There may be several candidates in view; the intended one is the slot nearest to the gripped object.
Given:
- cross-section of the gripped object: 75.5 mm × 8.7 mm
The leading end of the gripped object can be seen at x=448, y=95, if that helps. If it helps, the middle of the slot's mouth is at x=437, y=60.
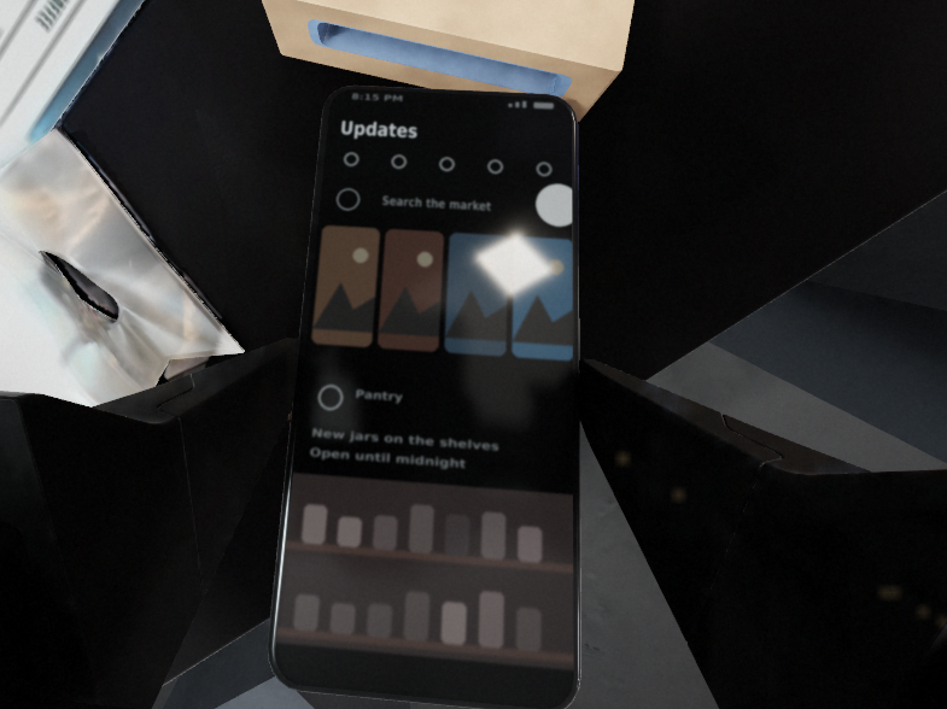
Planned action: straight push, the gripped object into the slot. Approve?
Not yet. Tilt the gripped object's tail end 10° left, pivoting on its leading end. Move the gripped object 6.1 mm left and 1.5 mm to the far side. Then guide it straight in.
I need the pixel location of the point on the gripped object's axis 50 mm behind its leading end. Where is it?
x=441, y=254
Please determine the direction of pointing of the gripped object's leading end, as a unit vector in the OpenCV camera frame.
[0.07, -0.99, 0.16]
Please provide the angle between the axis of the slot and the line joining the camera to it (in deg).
51°
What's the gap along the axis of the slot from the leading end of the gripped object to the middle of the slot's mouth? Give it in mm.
11.7 mm
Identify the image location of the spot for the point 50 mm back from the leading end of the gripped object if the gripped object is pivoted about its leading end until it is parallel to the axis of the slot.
x=411, y=250
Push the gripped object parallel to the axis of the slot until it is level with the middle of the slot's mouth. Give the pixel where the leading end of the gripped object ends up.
x=457, y=61
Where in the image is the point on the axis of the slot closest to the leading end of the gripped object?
x=428, y=93
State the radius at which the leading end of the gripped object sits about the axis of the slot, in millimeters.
6.3 mm
